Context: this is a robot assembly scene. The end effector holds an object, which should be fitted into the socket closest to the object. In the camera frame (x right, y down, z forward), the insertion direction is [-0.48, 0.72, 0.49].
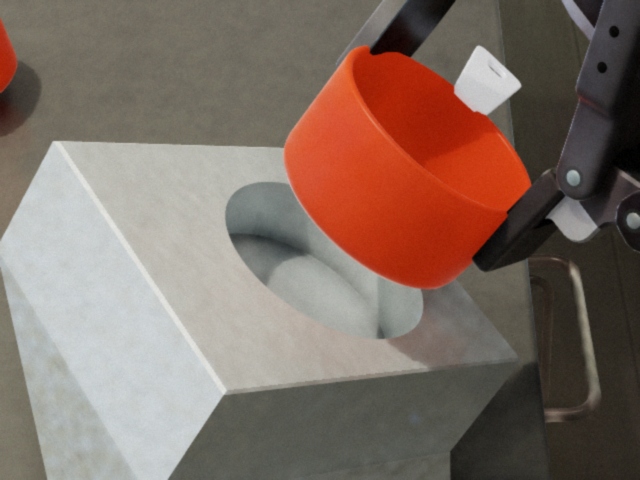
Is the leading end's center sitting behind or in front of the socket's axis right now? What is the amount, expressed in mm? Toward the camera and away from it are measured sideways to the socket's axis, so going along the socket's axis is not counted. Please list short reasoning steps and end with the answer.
Leading end at (364, 214), socket at (326, 257)
Gap along the axis ≈ 20.7 mm
Pushed straight in, it lands at (327, 269)
Its miss has a component of 8.8 px toward the viewer
Scale that way ≈ 1.81 px/mm
Offset = 8.8 / 1.81 = 4.9 mm
=> 4.9 mm in front

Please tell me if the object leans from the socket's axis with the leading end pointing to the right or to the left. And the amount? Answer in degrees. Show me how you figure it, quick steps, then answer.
Leading end at (364, 214)
30 mm back along its center line: (434, 136)
If it were straight, that would be at (421, 130)
The difference has a component of 14.1 px to the right
At about 3.83 px/mm, that's 14.1 / 3.83 = 3.7 mm
Its rear end leans asin(3.7 / 30) = 7° that way, so its leading end points to the left
=> 7° left

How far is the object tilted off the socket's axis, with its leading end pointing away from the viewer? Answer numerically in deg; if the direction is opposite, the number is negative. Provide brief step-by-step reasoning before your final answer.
If it were straight, the object would be seen about 62° from end-on
It's seen about 65° from end-on
Its rear end leans 65 - 62 = 3° away from the viewer, so its leading end points toward the viewer
=> -3
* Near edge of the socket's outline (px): (292, 307)
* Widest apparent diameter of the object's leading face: 206 px
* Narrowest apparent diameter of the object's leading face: 87 px
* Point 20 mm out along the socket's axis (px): (361, 204)
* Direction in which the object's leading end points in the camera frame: [-0.59, 0.67, 0.45]
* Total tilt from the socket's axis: 8°
